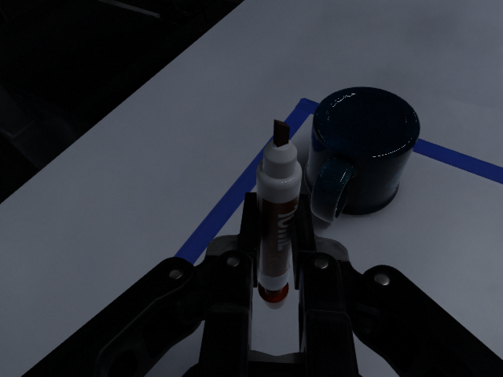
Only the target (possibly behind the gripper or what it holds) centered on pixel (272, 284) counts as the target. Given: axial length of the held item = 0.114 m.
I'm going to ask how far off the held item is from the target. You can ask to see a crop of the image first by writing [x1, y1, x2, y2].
[220, 230, 320, 330]
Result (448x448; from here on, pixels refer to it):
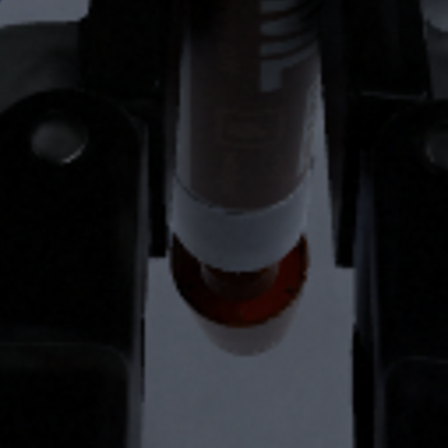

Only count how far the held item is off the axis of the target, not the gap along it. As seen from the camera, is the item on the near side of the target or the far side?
far

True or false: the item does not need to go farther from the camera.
True

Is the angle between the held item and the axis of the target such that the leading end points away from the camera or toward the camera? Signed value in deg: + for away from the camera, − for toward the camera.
-5

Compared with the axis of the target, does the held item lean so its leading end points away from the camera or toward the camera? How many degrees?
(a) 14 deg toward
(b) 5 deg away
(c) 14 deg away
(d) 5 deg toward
d

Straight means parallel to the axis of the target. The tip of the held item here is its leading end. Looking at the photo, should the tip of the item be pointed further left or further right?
It should be pointed further right.

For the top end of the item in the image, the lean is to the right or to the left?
right
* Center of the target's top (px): [237, 243]
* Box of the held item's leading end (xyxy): [169, 145, 306, 273]
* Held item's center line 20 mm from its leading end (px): [242, 133]
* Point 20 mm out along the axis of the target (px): [230, 188]
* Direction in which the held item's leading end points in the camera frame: [0.02, 0.65, 0.76]
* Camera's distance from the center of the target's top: 20.6 cm
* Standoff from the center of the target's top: 6.1 mm
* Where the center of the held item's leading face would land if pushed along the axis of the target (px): [239, 223]
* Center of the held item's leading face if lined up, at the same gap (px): [235, 227]
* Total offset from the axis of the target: 2.7 mm
